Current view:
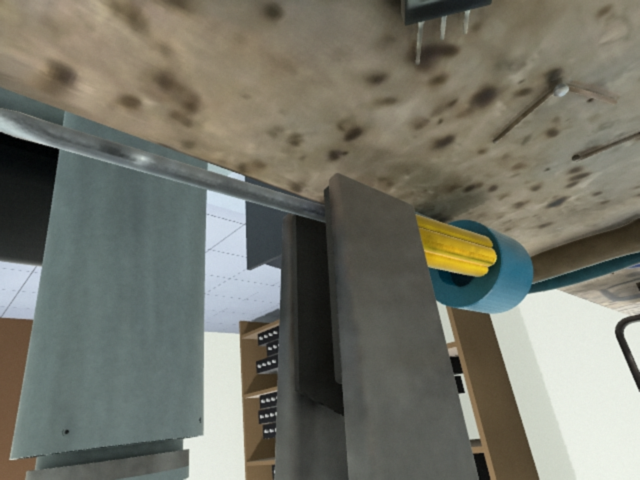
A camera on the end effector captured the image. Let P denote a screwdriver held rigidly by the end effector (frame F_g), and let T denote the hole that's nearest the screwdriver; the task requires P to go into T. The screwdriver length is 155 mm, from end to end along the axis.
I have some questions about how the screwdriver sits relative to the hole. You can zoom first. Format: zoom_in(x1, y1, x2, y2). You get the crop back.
zoom_in(380, 180, 550, 350)
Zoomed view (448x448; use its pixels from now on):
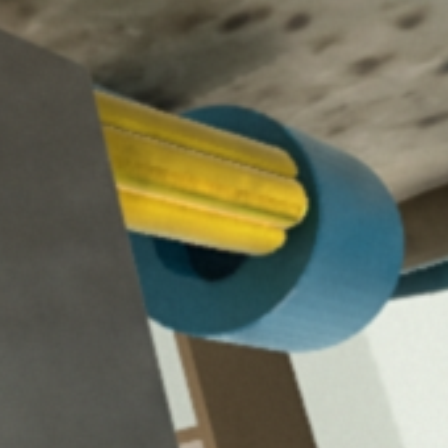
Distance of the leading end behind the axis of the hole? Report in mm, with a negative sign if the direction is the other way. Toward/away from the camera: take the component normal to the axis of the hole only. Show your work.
Leading end at (261, 202), hole at (204, 218)
Gap along the axis ≈ 1.5 mm
Pushed straight in, it lands at (266, 204)
Its miss has a component of 54.0 px toward the viewer
Scale that way ≈ 5.97 px/mm
Offset = 54.0 / 5.97 = 9.0 mm
Answer: -9.0
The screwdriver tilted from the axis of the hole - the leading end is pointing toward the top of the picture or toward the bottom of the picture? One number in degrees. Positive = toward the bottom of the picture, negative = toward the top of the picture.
-3
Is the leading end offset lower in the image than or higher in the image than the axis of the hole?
higher
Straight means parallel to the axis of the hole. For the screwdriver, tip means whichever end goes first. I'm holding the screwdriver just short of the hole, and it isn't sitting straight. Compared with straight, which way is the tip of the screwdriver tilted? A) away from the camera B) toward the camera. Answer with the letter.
B
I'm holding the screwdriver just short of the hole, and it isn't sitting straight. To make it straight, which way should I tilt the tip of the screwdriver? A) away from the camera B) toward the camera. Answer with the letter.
A
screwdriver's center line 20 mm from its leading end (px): (177, 179)
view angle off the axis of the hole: 31°
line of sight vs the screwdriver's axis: 35°
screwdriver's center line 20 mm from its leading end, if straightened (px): (192, 177)
